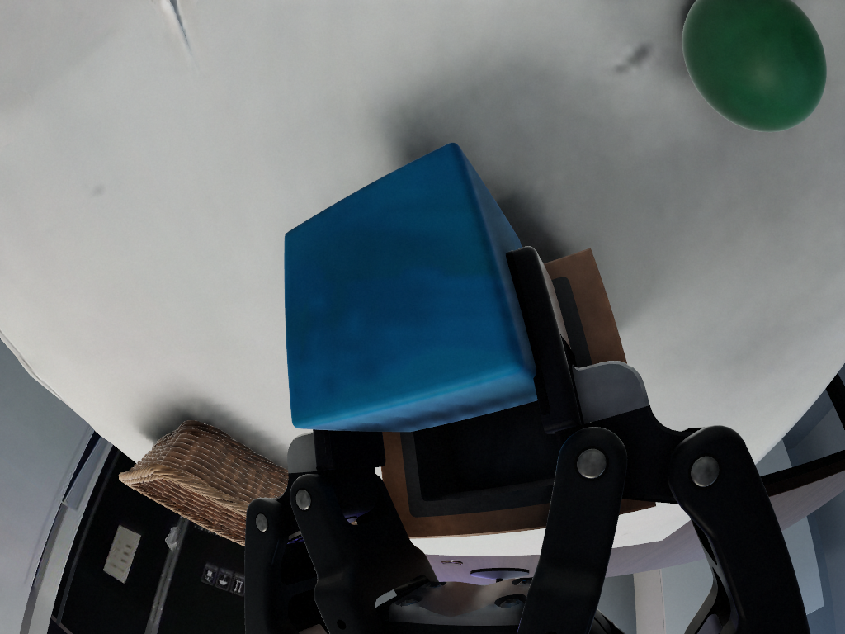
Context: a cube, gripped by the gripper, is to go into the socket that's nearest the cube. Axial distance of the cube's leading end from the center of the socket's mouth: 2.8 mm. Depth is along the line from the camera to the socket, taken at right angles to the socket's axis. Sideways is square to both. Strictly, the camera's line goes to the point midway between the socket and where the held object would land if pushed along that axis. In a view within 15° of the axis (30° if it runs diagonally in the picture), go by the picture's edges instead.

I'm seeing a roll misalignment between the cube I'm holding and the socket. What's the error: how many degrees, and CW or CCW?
2° CCW
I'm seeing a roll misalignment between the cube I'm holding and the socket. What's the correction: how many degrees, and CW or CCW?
2° CW
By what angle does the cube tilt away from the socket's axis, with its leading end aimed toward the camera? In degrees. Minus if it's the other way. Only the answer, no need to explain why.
-1
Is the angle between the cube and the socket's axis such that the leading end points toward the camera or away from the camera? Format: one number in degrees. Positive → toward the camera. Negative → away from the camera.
-1
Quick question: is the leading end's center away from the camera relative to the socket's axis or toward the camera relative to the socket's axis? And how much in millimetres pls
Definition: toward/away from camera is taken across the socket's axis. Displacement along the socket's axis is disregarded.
15 mm away
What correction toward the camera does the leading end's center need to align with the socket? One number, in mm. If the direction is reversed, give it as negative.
+15
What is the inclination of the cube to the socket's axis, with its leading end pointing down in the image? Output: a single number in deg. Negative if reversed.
-1
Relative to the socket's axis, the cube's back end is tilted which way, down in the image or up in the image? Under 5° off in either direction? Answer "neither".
neither
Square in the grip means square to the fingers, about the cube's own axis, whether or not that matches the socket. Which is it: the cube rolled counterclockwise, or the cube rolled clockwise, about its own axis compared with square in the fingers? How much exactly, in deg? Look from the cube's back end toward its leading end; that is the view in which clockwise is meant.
1° counterclockwise
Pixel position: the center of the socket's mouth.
(489, 403)
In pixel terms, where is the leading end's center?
(465, 335)
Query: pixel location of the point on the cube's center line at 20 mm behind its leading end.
(436, 319)
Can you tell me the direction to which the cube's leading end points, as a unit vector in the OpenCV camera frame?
[0.47, 0.25, 0.84]
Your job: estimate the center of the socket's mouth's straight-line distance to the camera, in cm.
11.5 cm
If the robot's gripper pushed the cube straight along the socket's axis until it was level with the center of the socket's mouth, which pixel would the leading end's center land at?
(468, 338)
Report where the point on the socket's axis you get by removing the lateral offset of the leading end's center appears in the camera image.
(486, 402)
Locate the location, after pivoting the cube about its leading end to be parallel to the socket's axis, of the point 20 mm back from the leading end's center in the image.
(435, 317)
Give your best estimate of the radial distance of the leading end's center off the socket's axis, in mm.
22
